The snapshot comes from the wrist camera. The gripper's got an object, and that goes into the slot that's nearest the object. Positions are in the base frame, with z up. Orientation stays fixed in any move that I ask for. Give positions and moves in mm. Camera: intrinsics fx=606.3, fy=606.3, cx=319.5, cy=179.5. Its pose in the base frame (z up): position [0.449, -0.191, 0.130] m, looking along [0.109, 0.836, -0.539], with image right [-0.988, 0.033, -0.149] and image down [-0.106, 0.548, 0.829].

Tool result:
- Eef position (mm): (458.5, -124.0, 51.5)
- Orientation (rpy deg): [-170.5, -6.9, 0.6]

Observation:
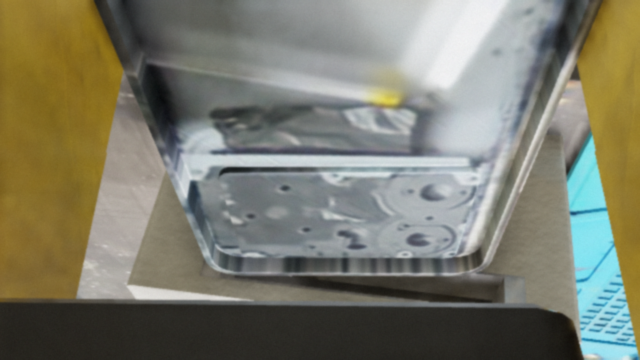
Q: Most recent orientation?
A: [-170.5, -6.9, 0.6]
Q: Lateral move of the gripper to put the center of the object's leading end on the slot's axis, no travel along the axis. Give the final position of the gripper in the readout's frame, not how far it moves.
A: (454.1, -124.0, 53.9)
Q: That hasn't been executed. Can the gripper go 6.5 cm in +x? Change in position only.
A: (65.0, 0.0, 0.0)
